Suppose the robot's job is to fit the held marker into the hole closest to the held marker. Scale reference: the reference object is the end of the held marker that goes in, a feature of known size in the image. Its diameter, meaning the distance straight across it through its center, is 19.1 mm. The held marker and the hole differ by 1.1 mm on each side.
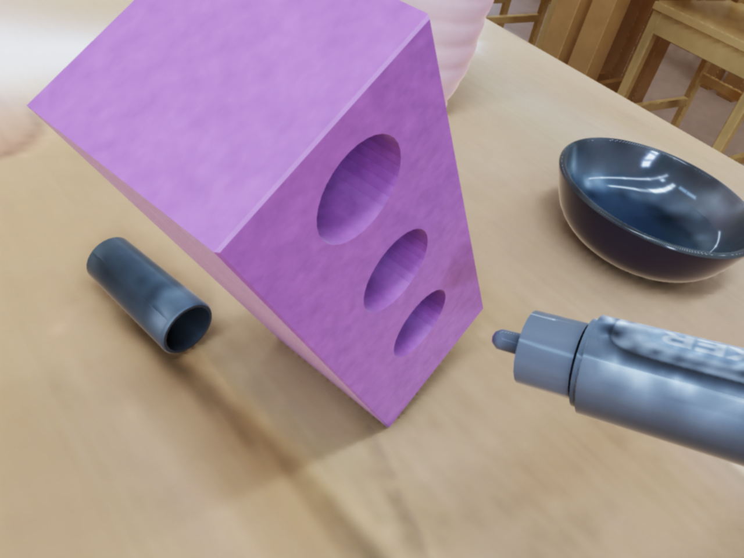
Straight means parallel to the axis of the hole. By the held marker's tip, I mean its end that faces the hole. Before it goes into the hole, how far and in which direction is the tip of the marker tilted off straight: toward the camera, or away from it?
6° away from the camera
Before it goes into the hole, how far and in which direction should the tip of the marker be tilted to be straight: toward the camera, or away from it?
6° toward the camera
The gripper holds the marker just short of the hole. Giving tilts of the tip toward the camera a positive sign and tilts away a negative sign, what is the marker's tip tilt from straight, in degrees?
-6°
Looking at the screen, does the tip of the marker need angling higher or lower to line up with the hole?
Higher
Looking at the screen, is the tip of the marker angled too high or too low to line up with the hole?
Too low
